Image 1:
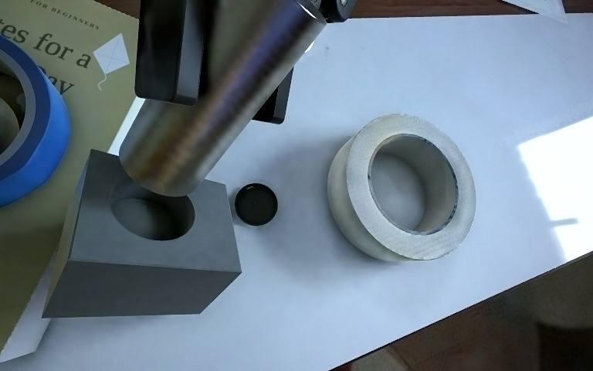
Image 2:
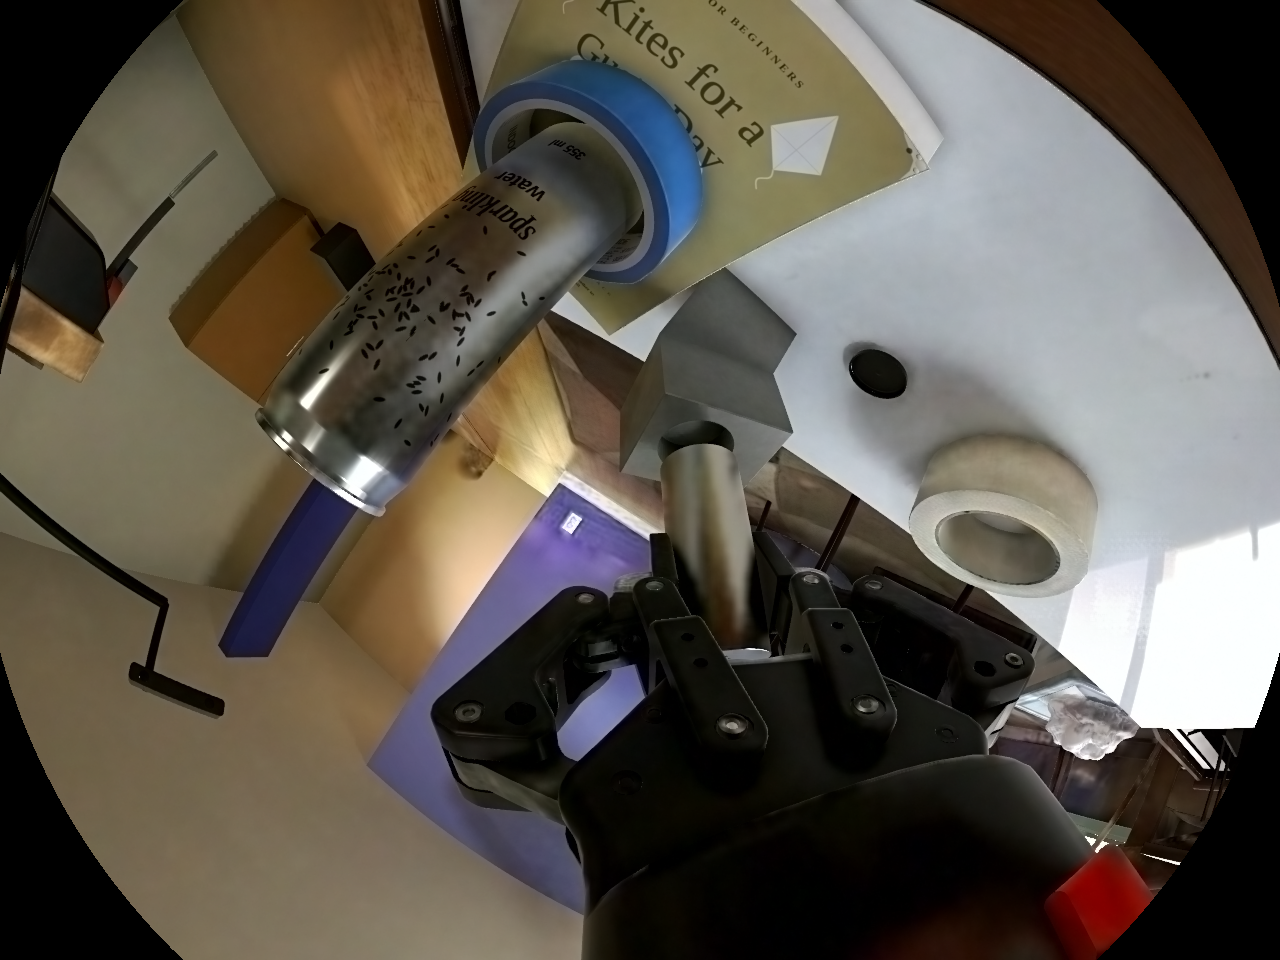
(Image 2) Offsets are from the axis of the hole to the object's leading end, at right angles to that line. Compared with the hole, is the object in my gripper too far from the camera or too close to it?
It's too close to the camera.

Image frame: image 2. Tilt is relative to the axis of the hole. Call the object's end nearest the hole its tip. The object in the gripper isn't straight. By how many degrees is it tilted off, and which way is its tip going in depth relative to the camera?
3°, tip toward the camera

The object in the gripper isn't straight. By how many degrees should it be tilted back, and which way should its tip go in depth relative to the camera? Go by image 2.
3°, tip away from the camera

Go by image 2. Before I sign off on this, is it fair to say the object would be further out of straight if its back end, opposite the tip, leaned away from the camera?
Yes
